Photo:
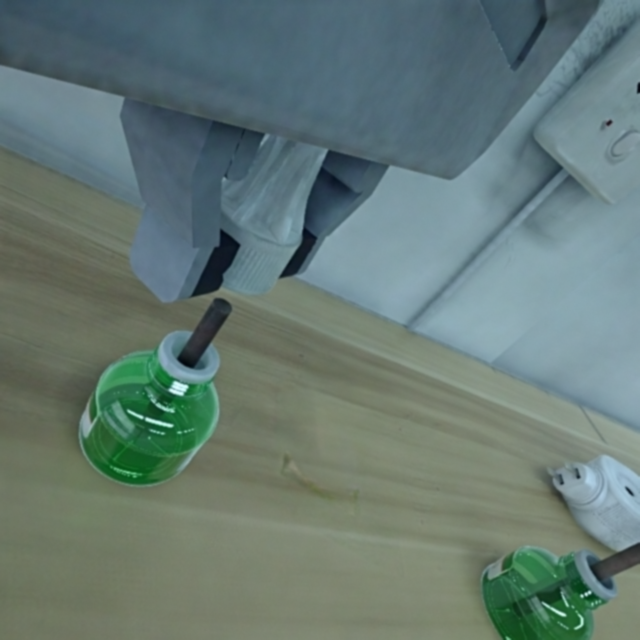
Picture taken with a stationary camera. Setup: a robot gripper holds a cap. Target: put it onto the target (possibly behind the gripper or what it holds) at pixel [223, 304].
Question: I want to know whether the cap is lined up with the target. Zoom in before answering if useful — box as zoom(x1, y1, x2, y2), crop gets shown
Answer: zoom(100, 150, 320, 370)
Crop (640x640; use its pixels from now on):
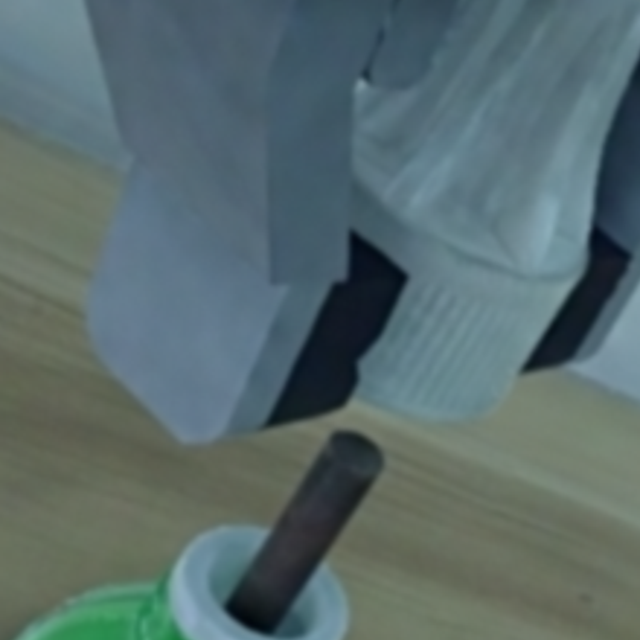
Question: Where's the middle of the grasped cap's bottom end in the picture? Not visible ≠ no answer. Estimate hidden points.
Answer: (376, 322)
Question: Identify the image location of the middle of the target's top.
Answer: (358, 450)
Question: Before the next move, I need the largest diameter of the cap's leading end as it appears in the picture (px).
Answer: 303
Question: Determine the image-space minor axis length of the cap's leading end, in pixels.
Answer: 146
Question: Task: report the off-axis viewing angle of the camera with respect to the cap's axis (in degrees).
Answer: 60
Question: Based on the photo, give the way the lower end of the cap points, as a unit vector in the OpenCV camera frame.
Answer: [-0.55, 0.68, 0.49]
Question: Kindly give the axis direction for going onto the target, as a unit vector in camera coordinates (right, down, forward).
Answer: [-0.55, 0.67, 0.49]
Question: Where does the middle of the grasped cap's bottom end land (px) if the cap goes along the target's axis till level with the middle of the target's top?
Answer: (299, 449)
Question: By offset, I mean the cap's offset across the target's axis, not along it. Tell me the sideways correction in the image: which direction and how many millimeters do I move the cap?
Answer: Right, 5.2 mm
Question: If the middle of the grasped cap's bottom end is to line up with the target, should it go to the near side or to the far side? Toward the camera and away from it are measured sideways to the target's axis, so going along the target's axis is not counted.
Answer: far side
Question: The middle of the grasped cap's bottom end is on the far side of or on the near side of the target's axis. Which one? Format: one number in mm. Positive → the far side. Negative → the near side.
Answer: -5.5
